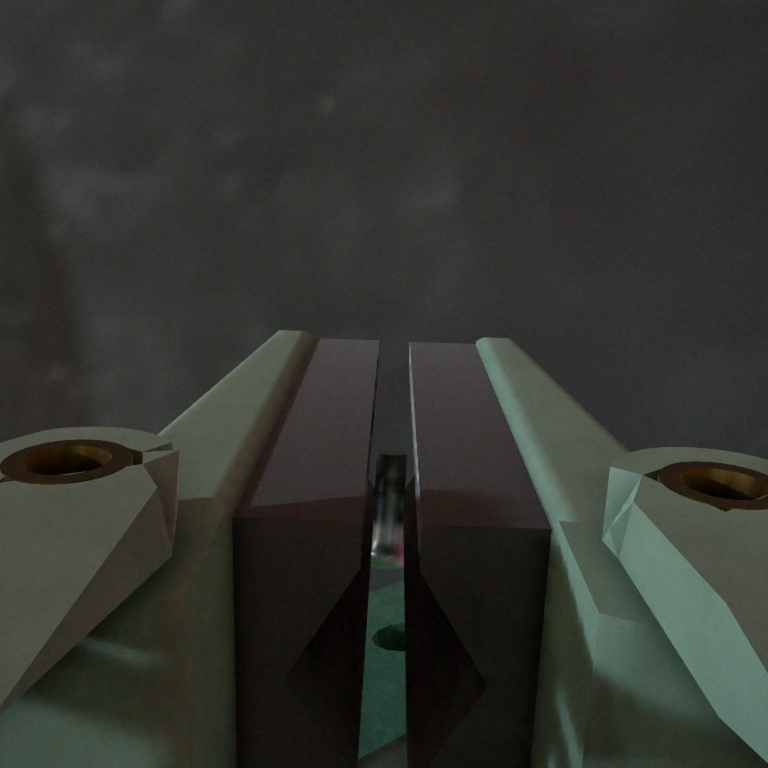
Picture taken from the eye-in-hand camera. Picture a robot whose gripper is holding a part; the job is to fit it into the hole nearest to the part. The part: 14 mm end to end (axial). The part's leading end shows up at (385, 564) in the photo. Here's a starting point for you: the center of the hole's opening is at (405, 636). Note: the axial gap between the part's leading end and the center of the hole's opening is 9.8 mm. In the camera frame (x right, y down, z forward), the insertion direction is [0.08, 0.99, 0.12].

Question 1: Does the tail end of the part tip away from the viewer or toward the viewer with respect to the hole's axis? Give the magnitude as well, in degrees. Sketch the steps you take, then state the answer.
Leading end at (385, 564)
10 mm back along its center line: (390, 481)
If it were straight, that would be at (379, 482)
The difference has a component of 0.5 px away from the viewer
At about 1.97 px/mm, that's 0.5 / 1.97 = 0.3 mm
Its tail end leans asin(0.3 / 10) = 2° that way, so its leading end points toward the viewer
Final answer: away, 2°

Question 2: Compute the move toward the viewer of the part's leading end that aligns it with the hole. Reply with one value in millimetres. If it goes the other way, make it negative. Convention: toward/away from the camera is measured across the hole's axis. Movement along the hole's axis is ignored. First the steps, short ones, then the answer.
Leading end at (385, 564), hole at (405, 636)
Gap along the axis ≈ 9.8 mm
Pushed straight in, it lands at (392, 642)
Its miss has a component of 5.0 px toward the viewer
Scale that way ≈ 3.46 px/mm
Offset = 5.0 / 3.46 = 1.4 mm
Final answer: -1.4

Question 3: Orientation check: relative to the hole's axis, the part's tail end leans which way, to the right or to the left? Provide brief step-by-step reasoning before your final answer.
Leading end at (385, 564)
10 mm back along its center line: (390, 481)
If it were straight, that would be at (379, 482)
The difference has a component of 11.0 px to the right
At about 8.45 px/mm, that's 11.0 / 8.45 = 1.3 mm
Its tail end leans asin(1.3 / 10) = 7° that way, so its leading end points to the left
Final answer: right

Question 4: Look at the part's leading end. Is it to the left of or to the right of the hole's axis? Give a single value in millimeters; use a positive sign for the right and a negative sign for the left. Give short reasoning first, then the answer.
Leading end at (385, 564), hole at (405, 636)
Gap along the axis ≈ 9.8 mm
Pushed straight in, it lands at (392, 642)
Its miss has a component of 14.2 px to the left
Scale that way ≈ 8.2 px/mm
Offset = 14.2 / 8.2 = 1.7 mm
Final answer: -1.7

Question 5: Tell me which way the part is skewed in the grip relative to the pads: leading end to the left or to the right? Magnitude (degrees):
left, 1°
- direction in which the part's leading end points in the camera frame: [-0.05, 0.99, 0.09]
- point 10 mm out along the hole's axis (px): (399, 557)
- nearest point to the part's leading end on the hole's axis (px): (399, 559)
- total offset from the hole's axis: 2.3 mm
